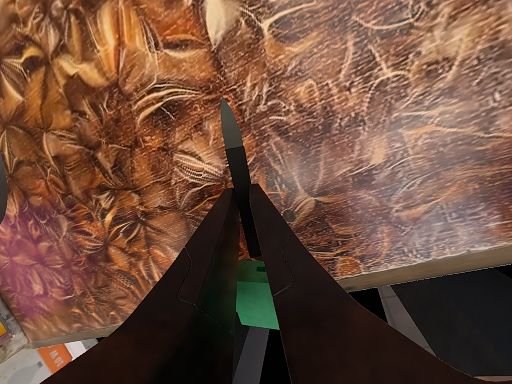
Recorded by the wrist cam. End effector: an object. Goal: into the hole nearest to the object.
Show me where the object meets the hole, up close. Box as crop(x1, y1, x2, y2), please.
crop(210, 190, 310, 290)
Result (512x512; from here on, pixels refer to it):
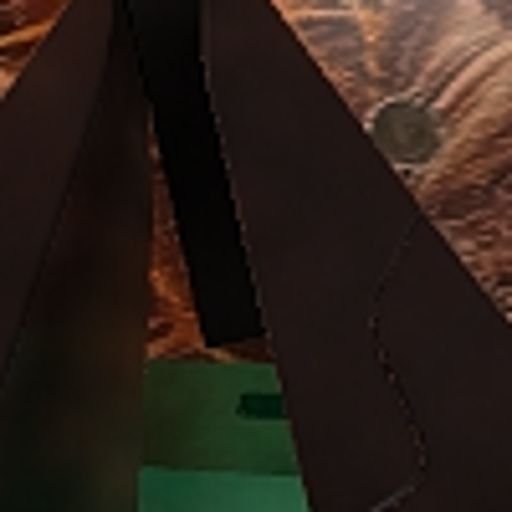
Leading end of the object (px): [242, 338]
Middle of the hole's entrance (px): [282, 405]
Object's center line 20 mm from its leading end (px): [210, 183]
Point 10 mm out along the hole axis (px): [266, 336]
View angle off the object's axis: 49°
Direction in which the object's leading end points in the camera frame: [0.16, 0.91, 0.38]
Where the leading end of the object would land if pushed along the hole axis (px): [259, 408]
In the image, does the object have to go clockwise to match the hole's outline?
Yes.
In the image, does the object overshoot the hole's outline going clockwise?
No.
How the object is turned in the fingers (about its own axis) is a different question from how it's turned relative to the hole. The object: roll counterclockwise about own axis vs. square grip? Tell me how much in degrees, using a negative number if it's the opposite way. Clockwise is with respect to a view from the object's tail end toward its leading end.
+7
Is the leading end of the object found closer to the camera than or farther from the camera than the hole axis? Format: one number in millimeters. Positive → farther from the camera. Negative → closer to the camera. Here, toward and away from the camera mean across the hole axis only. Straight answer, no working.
+0.5
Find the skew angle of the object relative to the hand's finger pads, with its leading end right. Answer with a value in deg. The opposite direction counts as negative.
0
